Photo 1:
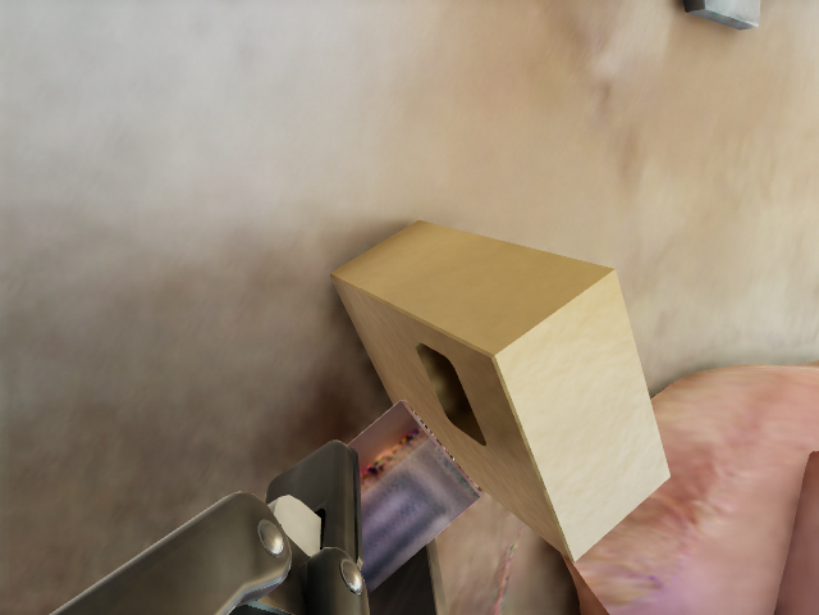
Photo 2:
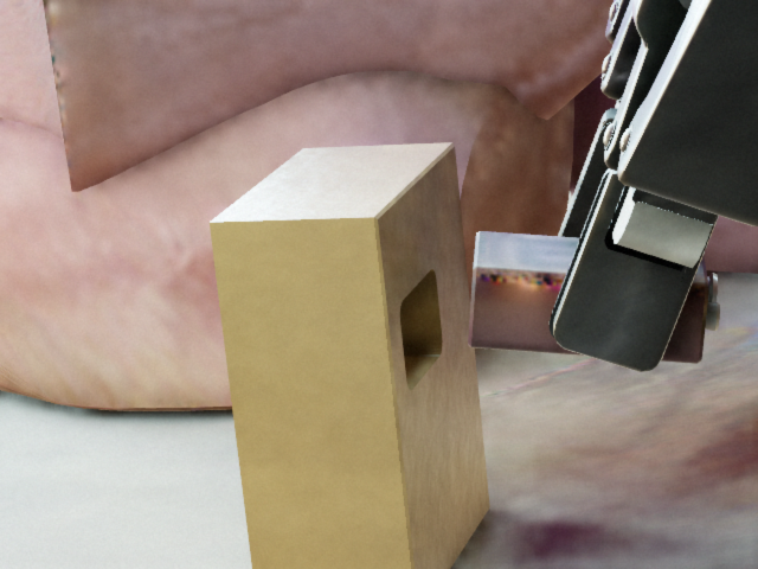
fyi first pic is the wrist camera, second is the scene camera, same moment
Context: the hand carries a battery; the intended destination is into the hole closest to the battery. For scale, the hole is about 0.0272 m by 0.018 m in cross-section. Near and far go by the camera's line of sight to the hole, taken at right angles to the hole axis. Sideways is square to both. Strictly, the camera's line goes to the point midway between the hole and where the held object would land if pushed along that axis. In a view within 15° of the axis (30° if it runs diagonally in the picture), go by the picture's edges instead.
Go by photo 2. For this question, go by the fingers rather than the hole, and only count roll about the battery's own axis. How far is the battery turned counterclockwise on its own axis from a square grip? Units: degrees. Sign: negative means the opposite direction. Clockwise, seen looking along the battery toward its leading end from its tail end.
-4
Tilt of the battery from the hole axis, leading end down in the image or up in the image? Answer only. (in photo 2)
Up
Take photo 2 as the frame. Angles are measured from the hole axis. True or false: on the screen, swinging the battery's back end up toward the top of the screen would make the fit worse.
False
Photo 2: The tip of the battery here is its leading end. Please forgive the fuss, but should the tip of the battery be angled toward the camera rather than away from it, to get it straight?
No
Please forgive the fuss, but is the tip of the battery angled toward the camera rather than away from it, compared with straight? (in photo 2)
Yes
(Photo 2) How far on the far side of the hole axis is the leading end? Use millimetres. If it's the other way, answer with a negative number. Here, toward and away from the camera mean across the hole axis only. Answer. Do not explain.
4.5
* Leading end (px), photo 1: x=442, y=446
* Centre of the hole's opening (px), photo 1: x=449, y=393
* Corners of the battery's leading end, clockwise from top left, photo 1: x=399, y=394, x=457, y=462, x=486, y=499, x=425, y=427
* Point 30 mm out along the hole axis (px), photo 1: x=345, y=468
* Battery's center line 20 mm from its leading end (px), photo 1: x=375, y=503
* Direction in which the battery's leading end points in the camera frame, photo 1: [0.77, -0.64, 0.08]
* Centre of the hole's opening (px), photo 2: x=421, y=328
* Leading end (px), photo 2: x=472, y=288
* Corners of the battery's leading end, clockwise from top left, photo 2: x=476, y=226, x=471, y=305, x=467, y=352, x=472, y=269
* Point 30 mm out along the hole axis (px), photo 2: x=571, y=326
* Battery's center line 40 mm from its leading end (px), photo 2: x=676, y=302
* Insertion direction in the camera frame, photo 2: [-0.96, 0.02, 0.29]
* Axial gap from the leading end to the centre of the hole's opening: 9.1 mm
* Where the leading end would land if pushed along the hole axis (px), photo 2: x=427, y=289
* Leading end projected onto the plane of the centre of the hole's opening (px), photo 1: x=473, y=423
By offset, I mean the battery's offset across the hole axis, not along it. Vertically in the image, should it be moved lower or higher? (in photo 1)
Higher
